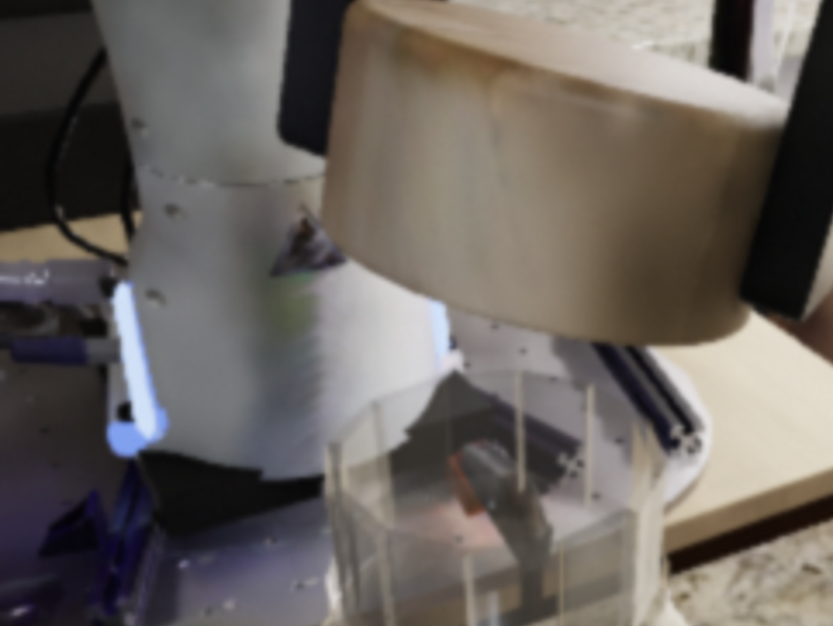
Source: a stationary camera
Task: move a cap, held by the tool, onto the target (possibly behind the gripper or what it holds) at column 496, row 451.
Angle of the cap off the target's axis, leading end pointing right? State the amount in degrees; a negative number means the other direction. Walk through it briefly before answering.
Leading end at (539, 263)
20 mm back along its center line: (580, 83)
If it were straight, that would be at (538, 83)
The difference has a component of 43.2 px right
At about 9.51 px/mm, that's 43.2 / 9.51 = 4.5 mm
Its rear end leans asin(4.5 / 20) = 13° that way, so its leading end points left
=> -13

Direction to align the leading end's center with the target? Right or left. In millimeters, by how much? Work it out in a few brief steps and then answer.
Leading end at (539, 263), target at (496, 451)
Gap along the axis ≈ 25.6 mm
Pushed straight on, it lands at (541, 451)
Its miss has a component of 45.5 px right
Scale that way ≈ 7.88 px/mm
Offset = 45.5 / 7.88 = 5.8 mm
=> left, 5.8 mm

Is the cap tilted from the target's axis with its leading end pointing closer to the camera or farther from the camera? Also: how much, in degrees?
closer, 8°

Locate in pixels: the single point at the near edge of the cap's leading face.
(554, 338)

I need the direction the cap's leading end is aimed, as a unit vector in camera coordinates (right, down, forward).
[-0.24, 0.86, 0.44]

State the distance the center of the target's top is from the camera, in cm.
14.5 cm
